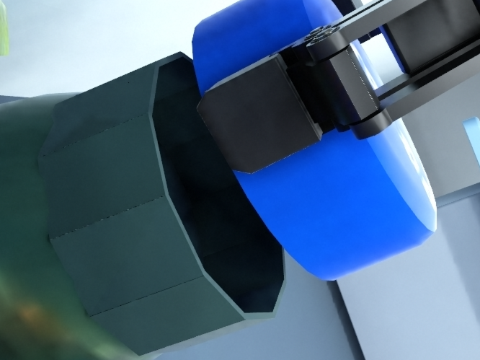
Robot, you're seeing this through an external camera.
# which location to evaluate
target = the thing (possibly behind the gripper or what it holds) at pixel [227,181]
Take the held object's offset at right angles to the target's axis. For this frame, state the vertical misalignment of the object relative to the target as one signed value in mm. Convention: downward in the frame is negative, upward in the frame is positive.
+4 mm
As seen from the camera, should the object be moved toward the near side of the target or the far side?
near
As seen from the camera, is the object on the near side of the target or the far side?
far
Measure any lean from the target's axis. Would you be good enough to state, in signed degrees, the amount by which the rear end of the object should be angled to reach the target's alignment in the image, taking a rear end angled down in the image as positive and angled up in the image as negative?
+6°
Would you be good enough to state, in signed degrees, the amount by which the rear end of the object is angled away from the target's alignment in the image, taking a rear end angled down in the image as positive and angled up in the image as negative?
-6°
